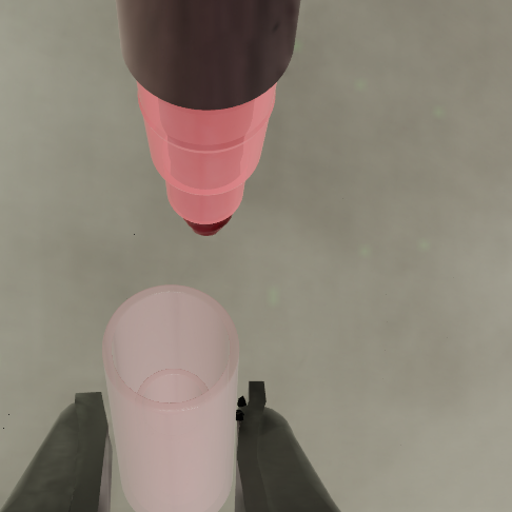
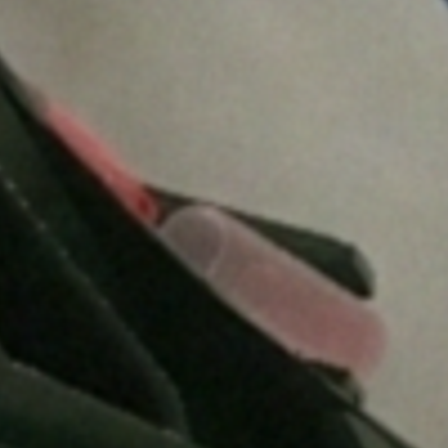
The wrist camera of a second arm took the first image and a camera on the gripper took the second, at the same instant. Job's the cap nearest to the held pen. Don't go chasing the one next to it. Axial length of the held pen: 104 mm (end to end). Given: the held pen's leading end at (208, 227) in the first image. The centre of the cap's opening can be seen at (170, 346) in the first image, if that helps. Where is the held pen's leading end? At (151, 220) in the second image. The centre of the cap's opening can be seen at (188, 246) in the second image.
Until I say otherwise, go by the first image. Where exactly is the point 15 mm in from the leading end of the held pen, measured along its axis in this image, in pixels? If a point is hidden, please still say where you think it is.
(210, 132)
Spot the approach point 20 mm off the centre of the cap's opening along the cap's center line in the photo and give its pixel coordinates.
(165, 247)
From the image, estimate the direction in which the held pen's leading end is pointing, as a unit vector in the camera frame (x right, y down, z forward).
[0.02, 0.47, 0.88]
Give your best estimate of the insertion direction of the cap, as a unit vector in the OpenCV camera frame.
[0.02, 0.48, 0.88]
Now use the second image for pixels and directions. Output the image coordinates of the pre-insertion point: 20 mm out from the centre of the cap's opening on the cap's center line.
(94, 185)
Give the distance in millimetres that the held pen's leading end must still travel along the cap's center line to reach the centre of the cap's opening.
14.1 mm
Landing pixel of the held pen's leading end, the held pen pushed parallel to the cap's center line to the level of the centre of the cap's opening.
(217, 263)
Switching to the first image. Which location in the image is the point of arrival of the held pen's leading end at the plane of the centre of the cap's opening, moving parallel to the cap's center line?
(207, 297)
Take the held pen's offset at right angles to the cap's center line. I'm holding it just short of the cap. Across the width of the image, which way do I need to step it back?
To the left.
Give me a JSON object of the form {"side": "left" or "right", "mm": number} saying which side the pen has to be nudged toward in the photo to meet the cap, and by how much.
{"side": "left", "mm": 3.4}
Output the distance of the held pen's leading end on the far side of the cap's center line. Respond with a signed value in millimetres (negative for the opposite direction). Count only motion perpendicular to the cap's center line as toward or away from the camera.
4.8
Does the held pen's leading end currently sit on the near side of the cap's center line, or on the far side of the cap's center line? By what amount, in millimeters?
4.8 mm to the far side
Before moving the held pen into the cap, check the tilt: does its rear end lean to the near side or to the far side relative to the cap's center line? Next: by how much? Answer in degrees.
0 degrees
